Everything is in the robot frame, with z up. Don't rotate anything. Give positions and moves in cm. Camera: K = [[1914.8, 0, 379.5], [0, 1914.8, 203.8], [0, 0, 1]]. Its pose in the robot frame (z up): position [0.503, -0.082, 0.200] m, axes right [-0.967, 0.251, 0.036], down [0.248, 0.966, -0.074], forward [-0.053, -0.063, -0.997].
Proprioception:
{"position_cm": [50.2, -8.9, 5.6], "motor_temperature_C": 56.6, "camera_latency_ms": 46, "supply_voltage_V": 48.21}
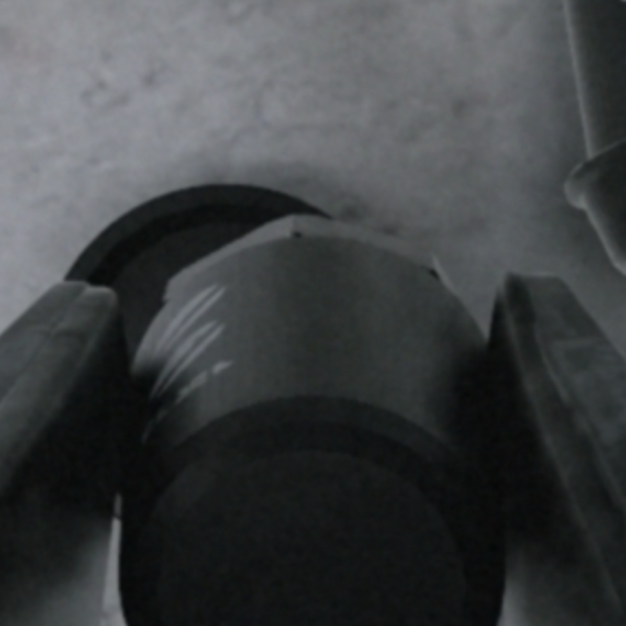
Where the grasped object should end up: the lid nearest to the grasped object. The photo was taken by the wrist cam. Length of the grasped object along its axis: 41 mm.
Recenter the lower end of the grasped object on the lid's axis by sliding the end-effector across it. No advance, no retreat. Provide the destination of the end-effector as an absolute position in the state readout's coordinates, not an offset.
[51.0, -9.2, 5.6]
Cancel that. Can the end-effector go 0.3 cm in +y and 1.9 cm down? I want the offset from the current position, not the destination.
[0.0, 0.3, -1.9]
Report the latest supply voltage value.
48.21 V
